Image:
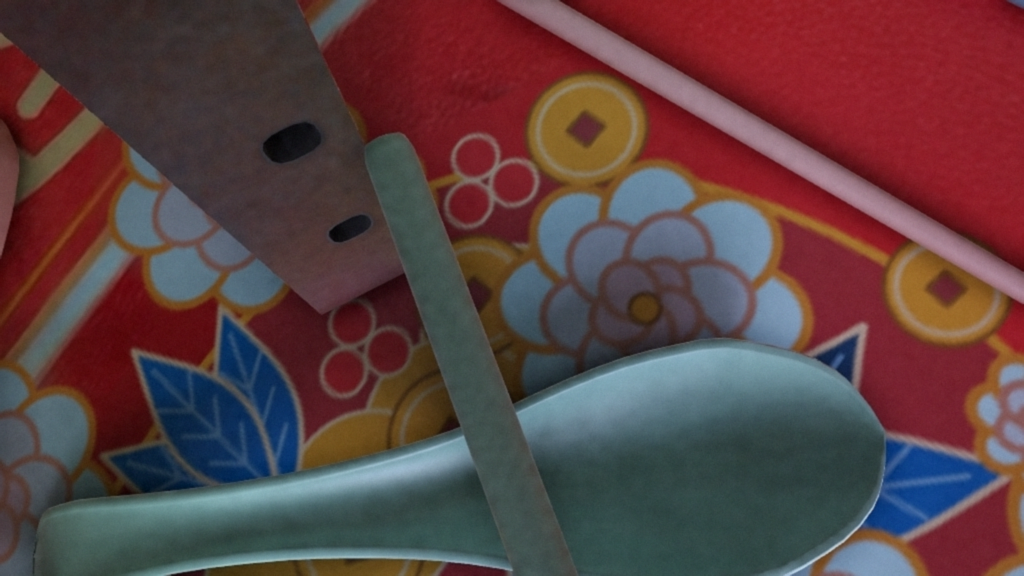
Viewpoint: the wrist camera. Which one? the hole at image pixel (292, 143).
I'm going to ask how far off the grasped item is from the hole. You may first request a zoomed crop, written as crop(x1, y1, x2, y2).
crop(180, 10, 520, 350)
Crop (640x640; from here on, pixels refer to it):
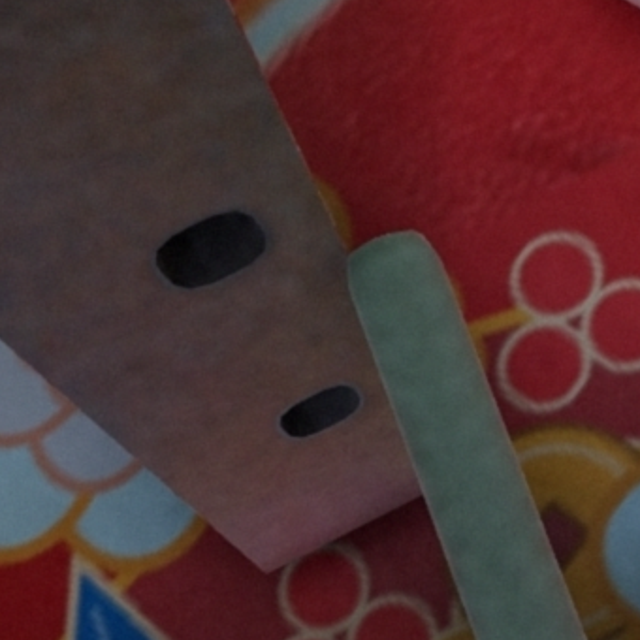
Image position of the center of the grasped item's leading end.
[384, 245]
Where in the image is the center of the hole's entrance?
[212, 251]
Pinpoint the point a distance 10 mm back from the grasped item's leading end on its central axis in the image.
[436, 383]
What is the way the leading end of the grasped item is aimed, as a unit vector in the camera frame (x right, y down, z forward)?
[-0.36, -0.90, 0.24]
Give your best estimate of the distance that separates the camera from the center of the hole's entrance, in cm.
8.9 cm
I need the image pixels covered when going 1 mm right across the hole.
16.4
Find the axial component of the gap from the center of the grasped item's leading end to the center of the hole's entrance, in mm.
3.9
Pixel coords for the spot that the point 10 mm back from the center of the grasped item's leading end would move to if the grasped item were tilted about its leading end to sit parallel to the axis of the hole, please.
[453, 373]
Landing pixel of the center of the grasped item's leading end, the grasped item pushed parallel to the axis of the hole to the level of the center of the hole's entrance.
[359, 197]
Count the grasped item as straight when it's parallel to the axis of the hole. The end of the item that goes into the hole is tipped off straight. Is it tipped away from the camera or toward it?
toward
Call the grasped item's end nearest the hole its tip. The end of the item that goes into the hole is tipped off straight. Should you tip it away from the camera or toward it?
away
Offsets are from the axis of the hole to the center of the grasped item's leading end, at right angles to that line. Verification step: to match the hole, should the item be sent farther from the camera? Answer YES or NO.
NO
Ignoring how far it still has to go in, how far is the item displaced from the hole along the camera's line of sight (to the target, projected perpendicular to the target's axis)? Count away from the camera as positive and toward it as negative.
+1.6 mm
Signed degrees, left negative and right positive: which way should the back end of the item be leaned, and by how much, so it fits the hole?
+7°
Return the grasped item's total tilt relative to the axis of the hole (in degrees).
7
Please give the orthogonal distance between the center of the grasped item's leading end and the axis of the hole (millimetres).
9.8
